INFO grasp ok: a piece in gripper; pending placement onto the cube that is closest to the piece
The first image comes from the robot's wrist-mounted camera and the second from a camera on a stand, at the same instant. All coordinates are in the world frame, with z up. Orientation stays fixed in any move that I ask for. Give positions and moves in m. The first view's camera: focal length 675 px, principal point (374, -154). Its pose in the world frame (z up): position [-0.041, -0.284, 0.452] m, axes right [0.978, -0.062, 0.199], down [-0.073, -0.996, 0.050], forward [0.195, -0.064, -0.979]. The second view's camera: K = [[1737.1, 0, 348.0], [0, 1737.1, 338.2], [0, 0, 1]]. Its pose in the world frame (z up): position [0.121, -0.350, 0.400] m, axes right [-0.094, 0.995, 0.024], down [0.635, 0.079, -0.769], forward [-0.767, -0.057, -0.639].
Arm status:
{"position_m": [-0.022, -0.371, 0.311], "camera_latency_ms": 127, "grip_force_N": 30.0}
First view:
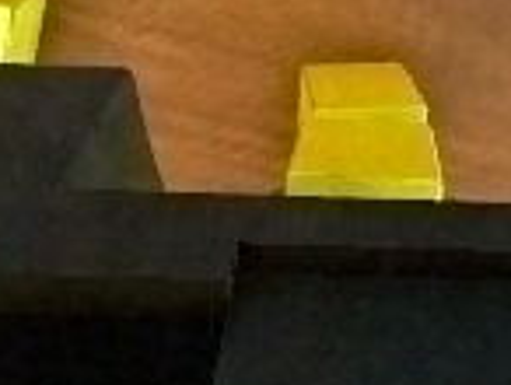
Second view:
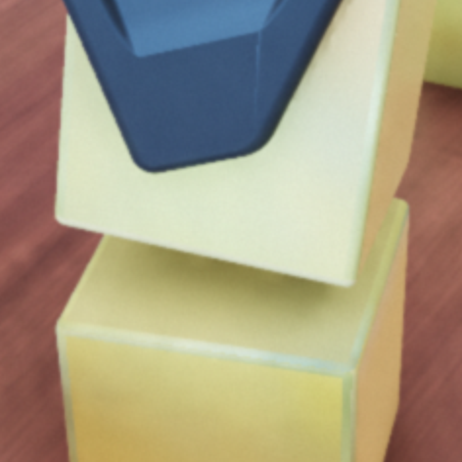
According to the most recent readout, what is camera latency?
127 ms

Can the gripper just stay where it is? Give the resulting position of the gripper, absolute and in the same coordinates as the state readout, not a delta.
[-0.022, -0.371, 0.311]
